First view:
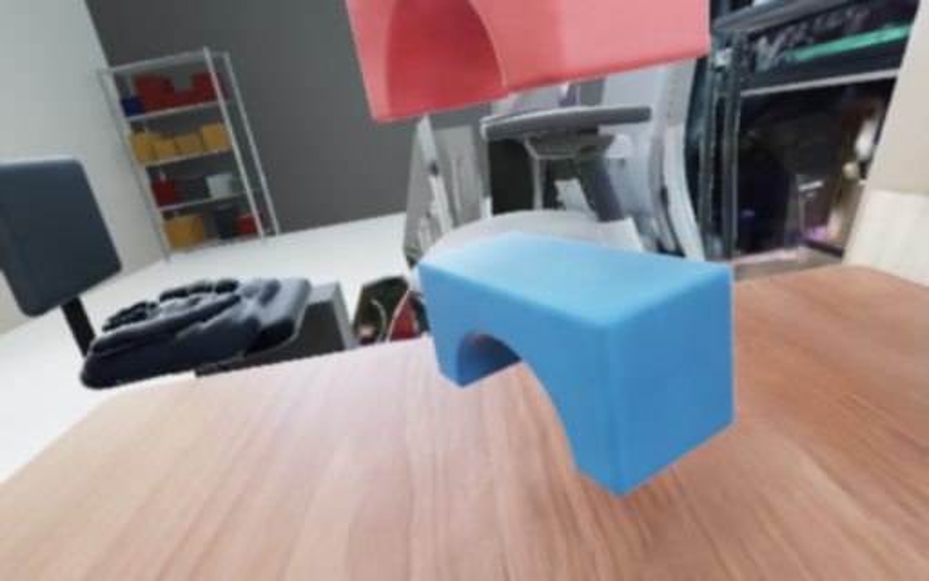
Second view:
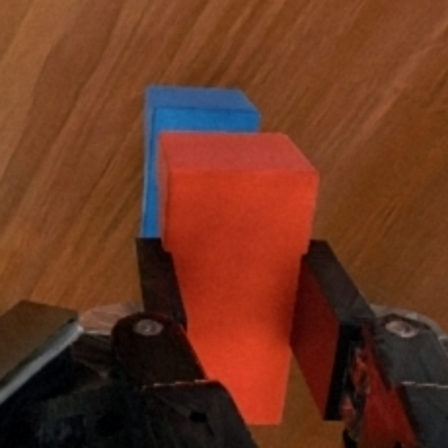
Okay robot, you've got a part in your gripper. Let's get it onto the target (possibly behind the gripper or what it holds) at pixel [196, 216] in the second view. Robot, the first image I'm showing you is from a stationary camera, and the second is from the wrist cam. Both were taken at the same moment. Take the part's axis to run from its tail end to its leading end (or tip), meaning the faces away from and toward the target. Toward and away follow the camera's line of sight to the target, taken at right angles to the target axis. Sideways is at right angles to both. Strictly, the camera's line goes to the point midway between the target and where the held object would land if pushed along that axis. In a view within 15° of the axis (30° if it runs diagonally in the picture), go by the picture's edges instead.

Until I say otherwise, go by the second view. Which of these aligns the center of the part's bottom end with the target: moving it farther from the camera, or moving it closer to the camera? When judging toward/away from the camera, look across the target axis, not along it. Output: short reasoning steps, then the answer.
The second view: leading end at (210, 252), target at (196, 216)
The first view: leading end at (509, 96), target at (544, 262)
Let g be the gap along the axis, d the offset away from the second view's camera, and s the offset to the right in the second view
s ≈ 0.3 mm
In the second view it looks 9.4 mm out along the axis: 0.38 g + 0.93 d = 9.4
In the first view it looks 30.2 mm out along the axis: 0.96 g - 0.14 d + 0.25 s = 30.2
Solving: g = 31.0 mm, d = -2.6 mm
Answer: farther
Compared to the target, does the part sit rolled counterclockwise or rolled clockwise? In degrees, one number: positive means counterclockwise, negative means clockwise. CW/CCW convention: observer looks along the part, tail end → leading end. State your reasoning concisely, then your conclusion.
Across its leading end, its midline runs from (150, 251) to (270, 253)
Matched to the target, that would run from (150, 250) to (270, 254)
So it's rolled about 1° counterclockwise
Answer: +1
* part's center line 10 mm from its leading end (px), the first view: (500, 35)
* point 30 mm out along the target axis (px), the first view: (522, 99)
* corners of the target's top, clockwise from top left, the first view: (412, 261), (514, 229), (736, 263), (601, 324)
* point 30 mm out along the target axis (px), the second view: (212, 260)
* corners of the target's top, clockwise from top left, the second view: (153, 107), (262, 111), (234, 313), (137, 309)
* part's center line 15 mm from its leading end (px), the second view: (219, 278)
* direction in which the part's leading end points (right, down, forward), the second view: [0.01, -0.44, 0.90]
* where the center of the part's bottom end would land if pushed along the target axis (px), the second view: (194, 208)
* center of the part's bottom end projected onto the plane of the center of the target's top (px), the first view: (533, 261)
